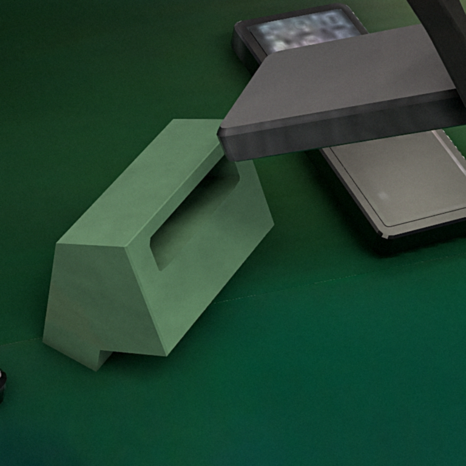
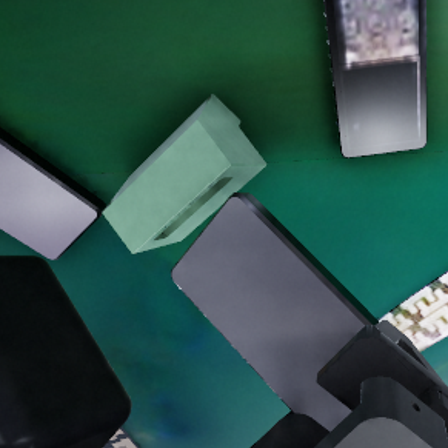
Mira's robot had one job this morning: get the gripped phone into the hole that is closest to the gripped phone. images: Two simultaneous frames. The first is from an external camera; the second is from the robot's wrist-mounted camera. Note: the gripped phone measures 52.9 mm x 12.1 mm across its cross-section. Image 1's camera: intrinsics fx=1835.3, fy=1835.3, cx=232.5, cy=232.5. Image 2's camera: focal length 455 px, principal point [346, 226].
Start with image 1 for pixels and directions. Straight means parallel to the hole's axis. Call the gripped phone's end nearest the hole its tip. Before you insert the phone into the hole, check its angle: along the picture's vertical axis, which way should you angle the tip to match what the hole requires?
Up

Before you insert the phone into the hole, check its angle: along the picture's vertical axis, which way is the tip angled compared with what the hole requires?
Down

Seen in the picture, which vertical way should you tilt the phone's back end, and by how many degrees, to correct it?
Down, 9°

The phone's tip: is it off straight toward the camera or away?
Toward, by 6°.

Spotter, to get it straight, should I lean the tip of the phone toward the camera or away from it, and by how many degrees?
Away from the camera, 6°

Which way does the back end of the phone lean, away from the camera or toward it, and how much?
Away from the camera, 6 degrees.

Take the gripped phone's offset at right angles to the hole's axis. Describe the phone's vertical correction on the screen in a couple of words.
Move it down

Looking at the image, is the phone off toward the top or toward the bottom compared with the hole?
It's off toward the top of the image.

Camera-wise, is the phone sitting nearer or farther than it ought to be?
nearer

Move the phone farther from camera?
Yes

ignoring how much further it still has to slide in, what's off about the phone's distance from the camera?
it's too close
